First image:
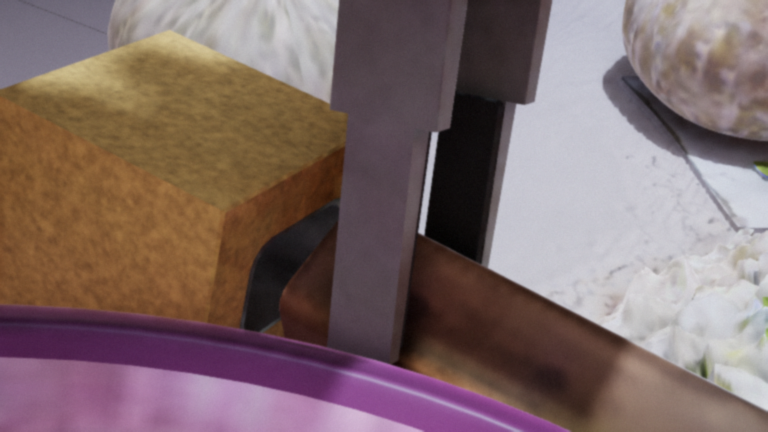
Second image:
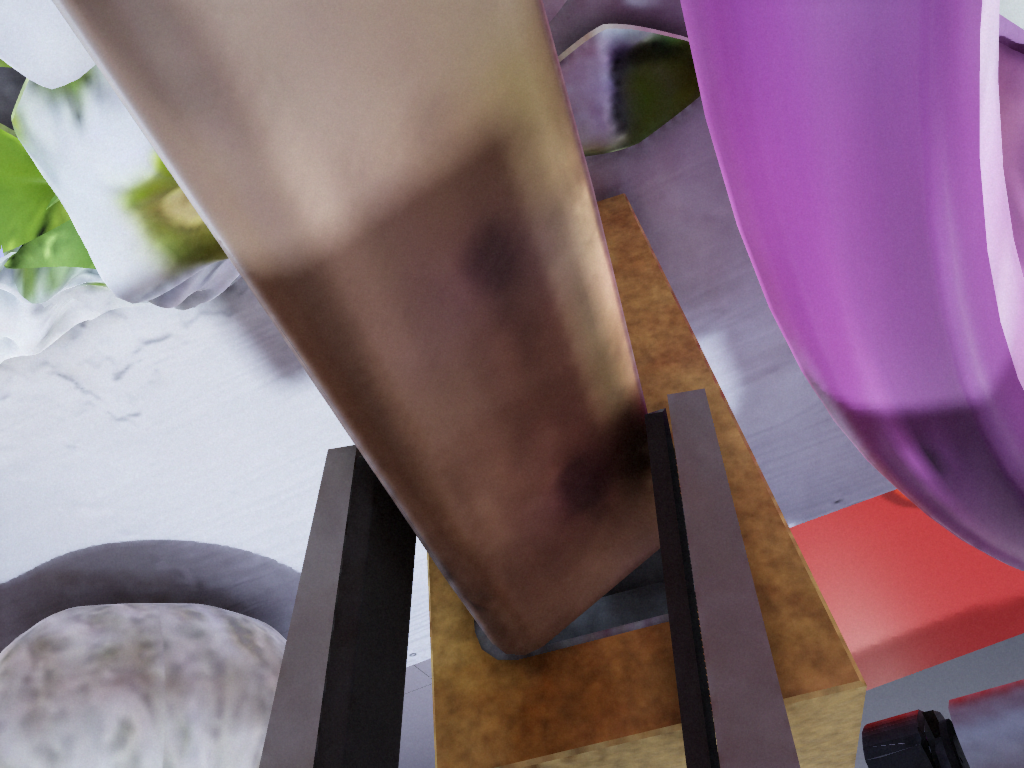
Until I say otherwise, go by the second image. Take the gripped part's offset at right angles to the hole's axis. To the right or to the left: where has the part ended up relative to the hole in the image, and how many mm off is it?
To the left, 3 mm

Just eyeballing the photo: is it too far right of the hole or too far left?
It's too far left.

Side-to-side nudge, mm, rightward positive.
3 mm

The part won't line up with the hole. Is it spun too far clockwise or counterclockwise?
It's spun 27° too far counterclockwise.

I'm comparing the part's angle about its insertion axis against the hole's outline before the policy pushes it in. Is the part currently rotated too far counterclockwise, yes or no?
Yes.
